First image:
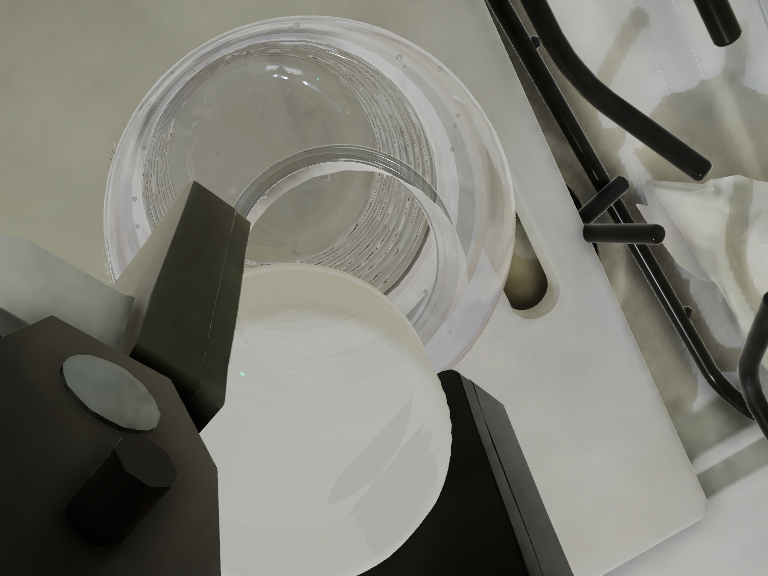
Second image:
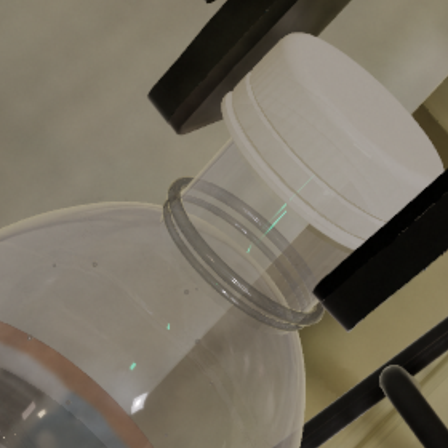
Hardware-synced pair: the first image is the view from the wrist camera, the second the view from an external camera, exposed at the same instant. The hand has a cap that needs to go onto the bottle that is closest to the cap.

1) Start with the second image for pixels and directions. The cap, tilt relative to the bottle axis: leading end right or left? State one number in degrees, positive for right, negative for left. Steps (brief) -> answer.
Leading end at (305, 172)
10 mm back along its center line: (357, 118)
If it were straight, that would be at (356, 116)
The difference has a component of 2.0 px right
At about 7.85 px/mm, that's 2.0 / 7.85 = 0.3 mm
Its back end leans asin(0.3 / 10) = 2° that way, so its leading end points left
Final answer: -2

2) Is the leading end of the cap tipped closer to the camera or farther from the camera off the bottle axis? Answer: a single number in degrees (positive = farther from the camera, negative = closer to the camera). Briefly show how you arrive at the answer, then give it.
If it were straight, the cap would be seen about 75° from end-on
It's seen about 72° from end-on
Its back end leans 75 - 72 = 3° closer to the camera, so its leading end points farther from the camera
Final answer: 3

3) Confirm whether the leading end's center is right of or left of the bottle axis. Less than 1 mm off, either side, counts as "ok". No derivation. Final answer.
Left

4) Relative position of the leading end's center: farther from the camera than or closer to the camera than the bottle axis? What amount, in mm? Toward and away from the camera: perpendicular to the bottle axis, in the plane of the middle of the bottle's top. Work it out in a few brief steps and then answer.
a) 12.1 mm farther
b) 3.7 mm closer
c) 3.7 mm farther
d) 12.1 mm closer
The second image: leading end at (305, 172), bottle at (251, 244)
The first image: leading end at (290, 401), bottle at (339, 270)
Let g be the gap along the axis, d the offset away from the second image's camera, and s the offset to the right in the second image
s ≈ -1.3 mm
In the second image it looks 11.6 mm out along the axis: 0.95 g + 0.32 d = 11.6
In the first image it looks -11.0 mm across the axis (right is positive): 0.85 d + 0.52 s = -11.0
Solving: g = 16.3 mm, d = -12.1 mm
Final answer: d
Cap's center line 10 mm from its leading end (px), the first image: (296, 445)
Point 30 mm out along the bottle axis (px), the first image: (380, 338)
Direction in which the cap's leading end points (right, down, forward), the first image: [-0.16, -0.27, 0.95]
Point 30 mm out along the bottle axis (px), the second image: (394, 89)
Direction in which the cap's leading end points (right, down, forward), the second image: [-0.66, 0.66, 0.35]
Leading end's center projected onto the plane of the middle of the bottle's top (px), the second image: (225, 259)
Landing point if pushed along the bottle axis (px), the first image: (282, 355)

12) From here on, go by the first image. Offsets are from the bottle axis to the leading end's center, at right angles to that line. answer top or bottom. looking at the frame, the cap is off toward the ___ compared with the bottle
bottom

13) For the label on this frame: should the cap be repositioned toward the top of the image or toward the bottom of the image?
Top

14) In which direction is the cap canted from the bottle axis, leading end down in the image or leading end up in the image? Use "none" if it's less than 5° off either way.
none
